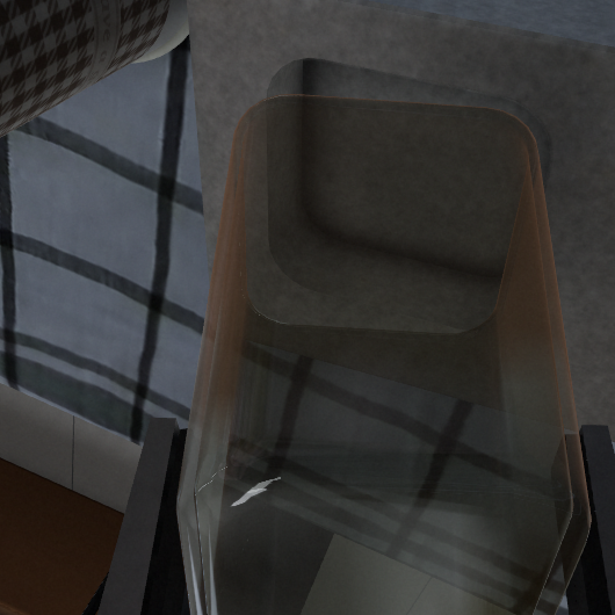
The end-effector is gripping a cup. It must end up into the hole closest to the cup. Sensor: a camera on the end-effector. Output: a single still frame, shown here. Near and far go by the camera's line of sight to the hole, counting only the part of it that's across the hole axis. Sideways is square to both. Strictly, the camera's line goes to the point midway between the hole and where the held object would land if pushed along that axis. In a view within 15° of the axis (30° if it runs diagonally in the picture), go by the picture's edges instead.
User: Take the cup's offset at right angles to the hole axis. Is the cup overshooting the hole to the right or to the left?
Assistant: left
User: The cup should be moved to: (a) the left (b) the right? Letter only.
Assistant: b
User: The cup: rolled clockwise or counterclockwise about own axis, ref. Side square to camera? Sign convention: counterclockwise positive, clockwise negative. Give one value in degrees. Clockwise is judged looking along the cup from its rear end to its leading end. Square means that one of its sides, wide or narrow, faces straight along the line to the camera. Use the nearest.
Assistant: -4
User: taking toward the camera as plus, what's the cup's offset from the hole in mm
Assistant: +1 mm
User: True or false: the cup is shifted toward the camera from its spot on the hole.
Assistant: True
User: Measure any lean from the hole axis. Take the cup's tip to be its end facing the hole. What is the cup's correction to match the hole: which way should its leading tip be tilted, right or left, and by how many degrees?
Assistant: Right, 16 degrees
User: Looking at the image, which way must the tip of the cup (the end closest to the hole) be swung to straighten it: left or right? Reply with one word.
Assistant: right
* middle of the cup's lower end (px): [378, 228]
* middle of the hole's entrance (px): [395, 206]
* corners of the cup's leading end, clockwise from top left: [230, 87], [549, 109], [495, 340], [240, 325]
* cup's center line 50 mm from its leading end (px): [377, 391]
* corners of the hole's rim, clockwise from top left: [264, 47], [563, 108], [507, 341], [269, 279]
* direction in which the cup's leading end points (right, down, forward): [0.02, -0.68, 0.74]
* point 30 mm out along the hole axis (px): [354, 281]
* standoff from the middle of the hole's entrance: 12 mm
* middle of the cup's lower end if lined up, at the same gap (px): [381, 233]
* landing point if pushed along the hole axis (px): [393, 201]
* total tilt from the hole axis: 17 deg
